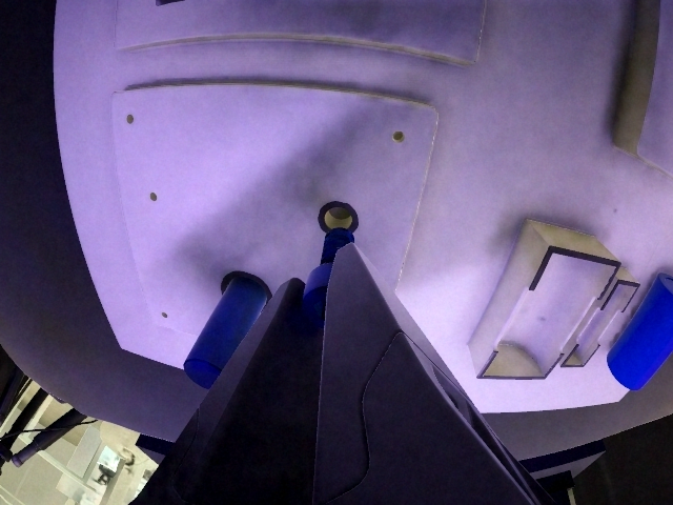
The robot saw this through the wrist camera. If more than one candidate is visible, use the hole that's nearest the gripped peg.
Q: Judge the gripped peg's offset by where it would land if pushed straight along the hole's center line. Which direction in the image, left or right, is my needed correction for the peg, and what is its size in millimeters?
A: Left, 1.6 mm
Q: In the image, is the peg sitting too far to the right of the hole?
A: Yes
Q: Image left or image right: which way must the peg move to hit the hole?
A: Image left
